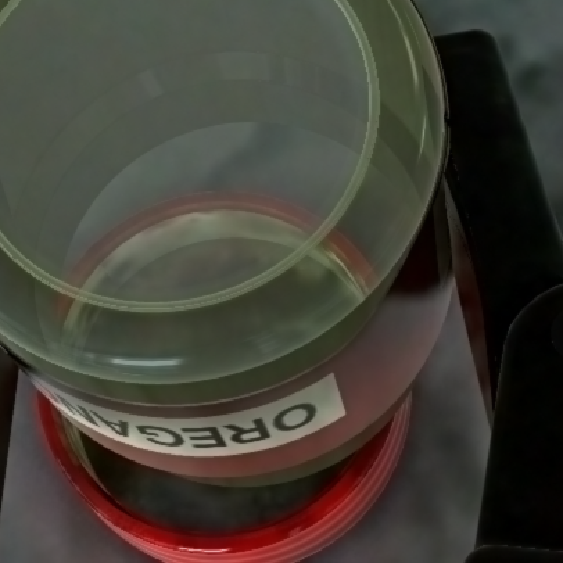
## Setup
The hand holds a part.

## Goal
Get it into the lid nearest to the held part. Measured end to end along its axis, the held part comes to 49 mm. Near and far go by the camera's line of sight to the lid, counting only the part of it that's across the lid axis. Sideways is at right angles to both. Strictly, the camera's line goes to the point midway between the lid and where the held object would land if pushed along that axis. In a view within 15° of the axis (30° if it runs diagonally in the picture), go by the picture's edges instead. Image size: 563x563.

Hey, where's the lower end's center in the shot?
(242, 295)
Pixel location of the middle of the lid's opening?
(212, 361)
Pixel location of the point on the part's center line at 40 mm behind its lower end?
(177, 146)
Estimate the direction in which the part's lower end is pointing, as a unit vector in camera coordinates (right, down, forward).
[0.22, 0.46, 0.86]
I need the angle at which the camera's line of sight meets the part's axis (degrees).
20°
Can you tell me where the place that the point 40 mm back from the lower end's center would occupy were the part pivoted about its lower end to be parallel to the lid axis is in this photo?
(165, 142)
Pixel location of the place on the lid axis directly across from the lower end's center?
(177, 304)
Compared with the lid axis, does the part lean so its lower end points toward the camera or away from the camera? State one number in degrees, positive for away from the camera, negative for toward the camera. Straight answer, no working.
+1
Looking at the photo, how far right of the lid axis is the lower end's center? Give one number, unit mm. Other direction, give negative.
+6
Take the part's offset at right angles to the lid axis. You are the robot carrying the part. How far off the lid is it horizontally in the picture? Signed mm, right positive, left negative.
+6 mm
